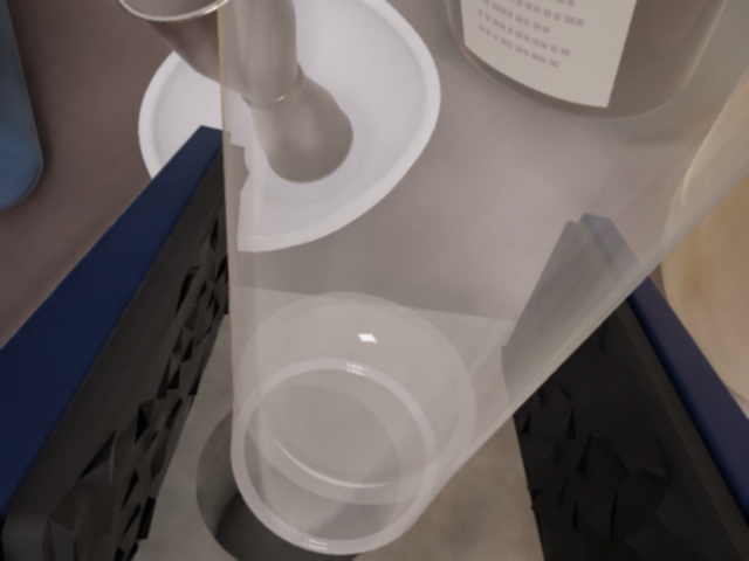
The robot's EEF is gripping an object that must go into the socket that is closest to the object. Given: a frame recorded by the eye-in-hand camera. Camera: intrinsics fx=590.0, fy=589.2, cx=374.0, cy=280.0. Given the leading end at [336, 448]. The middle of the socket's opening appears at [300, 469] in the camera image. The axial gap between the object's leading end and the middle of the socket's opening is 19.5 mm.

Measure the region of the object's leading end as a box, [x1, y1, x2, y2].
[230, 362, 434, 557]
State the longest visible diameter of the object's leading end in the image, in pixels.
208
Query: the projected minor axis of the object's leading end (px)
191
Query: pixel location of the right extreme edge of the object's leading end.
[435, 458]
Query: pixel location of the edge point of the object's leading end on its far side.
[339, 363]
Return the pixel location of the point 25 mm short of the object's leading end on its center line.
[368, 364]
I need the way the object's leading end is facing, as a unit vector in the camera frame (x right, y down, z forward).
[-0.22, 0.66, 0.72]
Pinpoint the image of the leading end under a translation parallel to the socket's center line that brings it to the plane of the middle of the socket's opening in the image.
[330, 500]
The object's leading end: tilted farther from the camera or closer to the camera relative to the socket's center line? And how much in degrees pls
2 degrees farther
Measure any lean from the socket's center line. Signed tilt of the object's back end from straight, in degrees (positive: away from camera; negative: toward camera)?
-2°
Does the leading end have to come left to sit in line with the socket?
Yes
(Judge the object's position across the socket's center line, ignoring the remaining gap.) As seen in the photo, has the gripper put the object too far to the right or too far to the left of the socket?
It has put it too far to the right.
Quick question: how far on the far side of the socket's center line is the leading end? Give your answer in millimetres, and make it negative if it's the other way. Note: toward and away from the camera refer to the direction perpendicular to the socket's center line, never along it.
-6
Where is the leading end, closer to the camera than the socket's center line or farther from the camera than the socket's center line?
Closer
